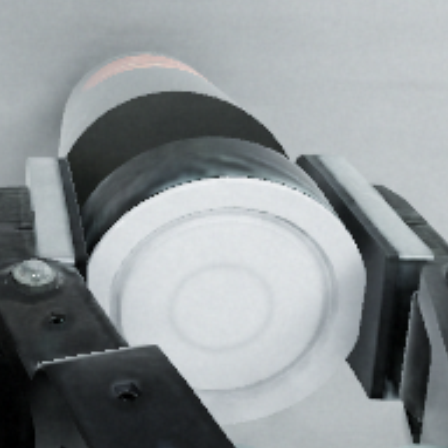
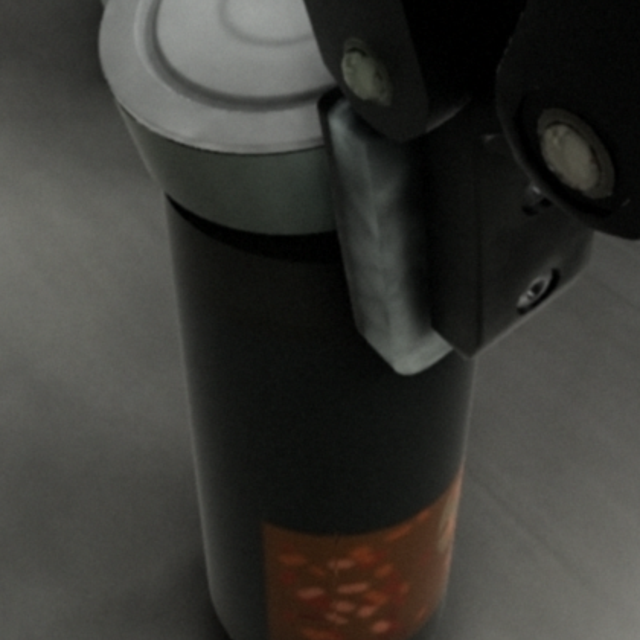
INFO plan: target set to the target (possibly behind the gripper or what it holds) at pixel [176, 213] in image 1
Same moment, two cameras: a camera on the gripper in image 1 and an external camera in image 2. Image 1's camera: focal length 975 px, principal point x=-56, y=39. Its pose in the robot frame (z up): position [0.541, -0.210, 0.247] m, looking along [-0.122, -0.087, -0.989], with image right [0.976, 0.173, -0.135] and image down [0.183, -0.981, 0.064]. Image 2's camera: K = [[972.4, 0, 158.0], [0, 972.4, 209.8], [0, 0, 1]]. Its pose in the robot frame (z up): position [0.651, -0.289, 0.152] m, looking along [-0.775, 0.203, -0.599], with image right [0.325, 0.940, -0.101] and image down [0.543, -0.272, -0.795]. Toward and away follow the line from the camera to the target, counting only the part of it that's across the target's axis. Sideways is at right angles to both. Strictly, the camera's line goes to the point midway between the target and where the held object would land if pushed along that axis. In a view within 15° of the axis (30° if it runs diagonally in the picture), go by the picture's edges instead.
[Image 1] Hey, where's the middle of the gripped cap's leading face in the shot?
x=200, y=257
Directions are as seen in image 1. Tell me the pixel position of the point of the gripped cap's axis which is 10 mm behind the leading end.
x=216, y=296
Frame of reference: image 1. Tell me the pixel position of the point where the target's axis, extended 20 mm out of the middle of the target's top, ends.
x=190, y=246
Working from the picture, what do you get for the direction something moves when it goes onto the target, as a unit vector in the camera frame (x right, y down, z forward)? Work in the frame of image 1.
[0.14, -0.06, 0.99]
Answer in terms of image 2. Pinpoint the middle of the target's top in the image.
x=326, y=154
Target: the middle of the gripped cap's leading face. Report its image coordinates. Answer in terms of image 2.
x=312, y=84
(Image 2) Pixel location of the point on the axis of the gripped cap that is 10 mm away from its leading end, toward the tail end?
x=295, y=14
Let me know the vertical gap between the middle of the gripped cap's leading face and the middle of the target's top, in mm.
12.1 mm
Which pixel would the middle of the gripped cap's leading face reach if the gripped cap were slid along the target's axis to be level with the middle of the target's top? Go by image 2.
x=313, y=175
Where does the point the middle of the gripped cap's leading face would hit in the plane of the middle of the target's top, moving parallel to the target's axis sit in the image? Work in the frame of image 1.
x=191, y=236
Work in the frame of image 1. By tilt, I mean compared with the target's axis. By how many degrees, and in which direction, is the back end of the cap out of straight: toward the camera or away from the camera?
18°, away from the camera
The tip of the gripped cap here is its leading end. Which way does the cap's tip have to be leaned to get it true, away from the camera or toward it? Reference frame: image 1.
Away
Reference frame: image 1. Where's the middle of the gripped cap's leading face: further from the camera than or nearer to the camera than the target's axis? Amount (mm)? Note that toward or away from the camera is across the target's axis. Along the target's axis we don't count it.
further, 4.4 mm
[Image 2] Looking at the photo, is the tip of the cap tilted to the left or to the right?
To the right.
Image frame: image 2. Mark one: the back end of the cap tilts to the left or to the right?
left
